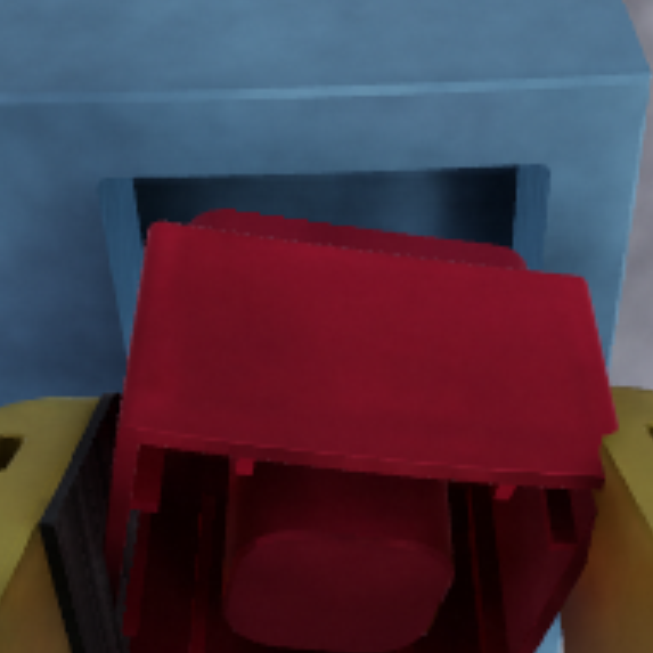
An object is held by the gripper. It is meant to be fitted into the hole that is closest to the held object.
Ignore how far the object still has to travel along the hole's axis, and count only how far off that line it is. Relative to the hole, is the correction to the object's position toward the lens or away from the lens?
Away from the lens

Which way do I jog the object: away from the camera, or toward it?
away

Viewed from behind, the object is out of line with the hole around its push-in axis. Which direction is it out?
Clockwise

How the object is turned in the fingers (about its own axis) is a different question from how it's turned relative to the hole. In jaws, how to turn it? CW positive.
-11°

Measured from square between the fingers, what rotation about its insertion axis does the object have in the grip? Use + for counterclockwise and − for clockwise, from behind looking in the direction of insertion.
-11°

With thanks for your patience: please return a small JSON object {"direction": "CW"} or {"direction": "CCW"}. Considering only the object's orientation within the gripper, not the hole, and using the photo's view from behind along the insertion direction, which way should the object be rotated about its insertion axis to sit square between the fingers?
{"direction": "CCW"}
